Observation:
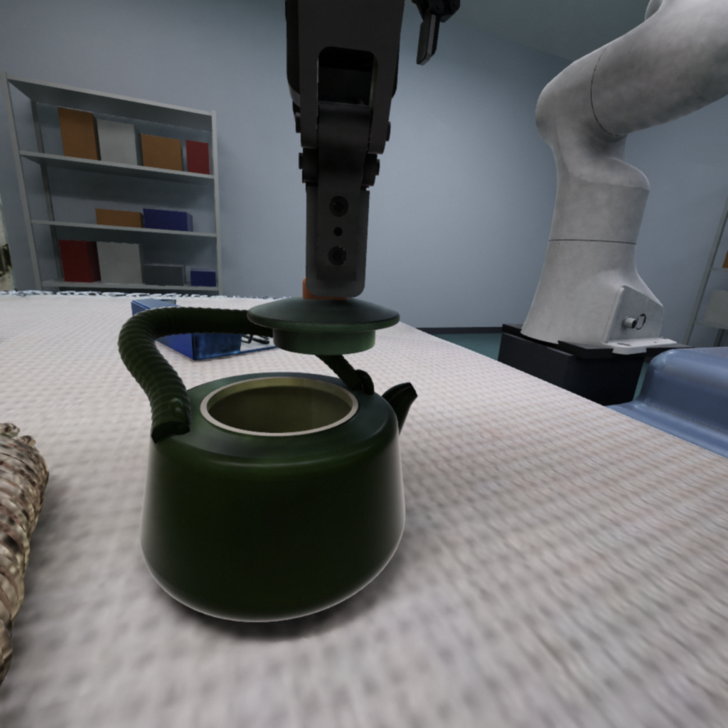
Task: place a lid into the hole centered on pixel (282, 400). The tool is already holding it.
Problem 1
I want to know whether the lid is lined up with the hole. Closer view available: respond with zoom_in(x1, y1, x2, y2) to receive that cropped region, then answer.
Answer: zoom_in(130, 190, 530, 590)
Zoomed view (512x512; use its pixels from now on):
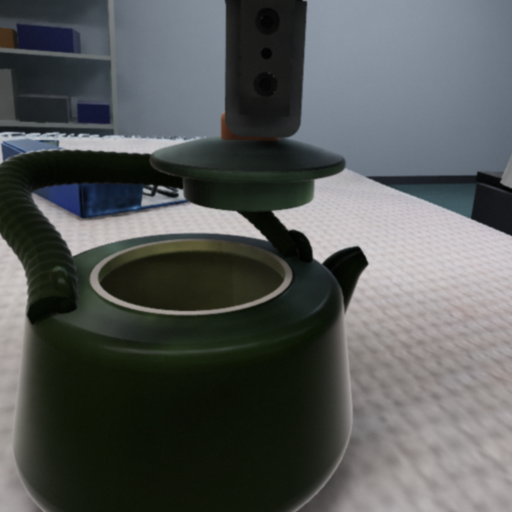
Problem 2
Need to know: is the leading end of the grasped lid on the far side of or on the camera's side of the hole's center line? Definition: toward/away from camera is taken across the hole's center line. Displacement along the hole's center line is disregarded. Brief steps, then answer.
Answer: Lower end at [249, 195], hole at [195, 269]
Gap along the axis ≈ 17.7 mm
Pushed straight in, it lands at [247, 246]
Its miss has a component of 23.6 px away from the camera
Scale that way ≈ 1.12 px/mm
Offset = 23.6 / 1.12 = 21.1 mm
Answer: Far side
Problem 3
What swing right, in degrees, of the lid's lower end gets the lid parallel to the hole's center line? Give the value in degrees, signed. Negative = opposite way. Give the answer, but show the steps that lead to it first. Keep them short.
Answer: Lower end at [249, 195]
10 mm back along its center line: [249, 164]
If it were straight, that would be at [250, 164]
The difference has a component of 0.9 px left
At about 3.13 px/mm, that's 0.9 / 3.13 = 0.3 mm
Its back end leans asin(0.3 / 10) = 2° that way, so its lower end points right
Answer: -2
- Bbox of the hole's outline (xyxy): [98, 241, 285, 309]
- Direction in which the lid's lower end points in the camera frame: [-0.04, 0.96, 0.28]
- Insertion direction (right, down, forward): [-0.07, 0.96, 0.28]
